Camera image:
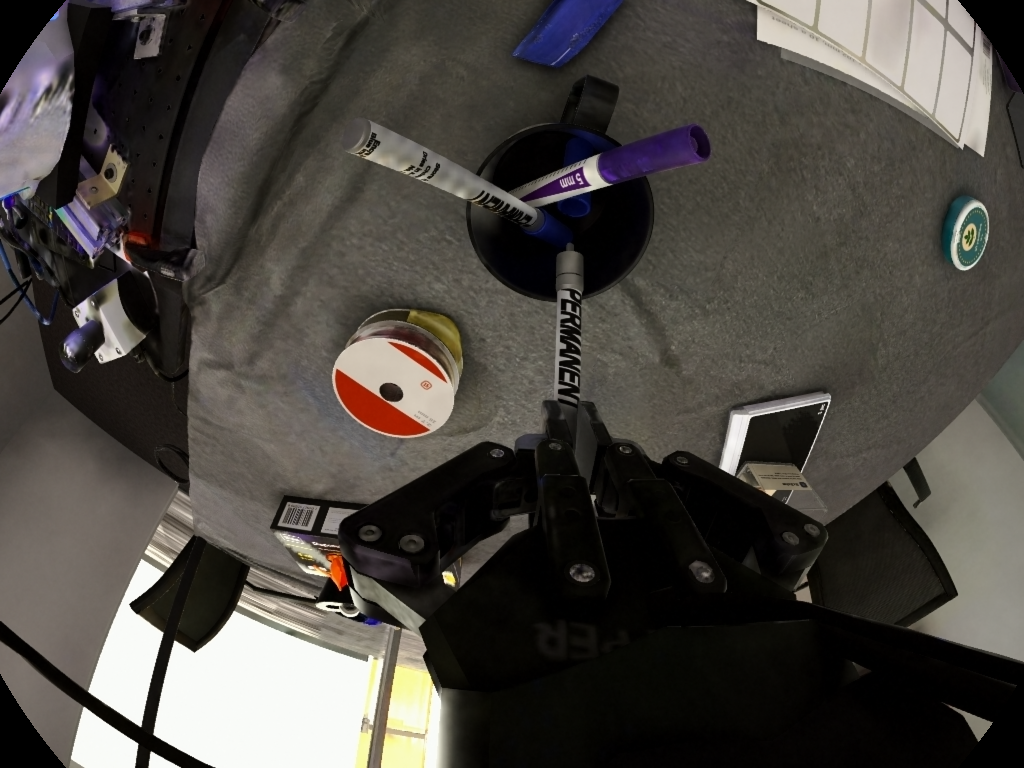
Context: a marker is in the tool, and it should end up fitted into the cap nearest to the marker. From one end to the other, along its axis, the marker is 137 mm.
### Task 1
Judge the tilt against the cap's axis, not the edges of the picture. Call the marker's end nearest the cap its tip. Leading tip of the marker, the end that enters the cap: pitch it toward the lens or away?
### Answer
Away
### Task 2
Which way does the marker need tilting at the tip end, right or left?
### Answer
Right
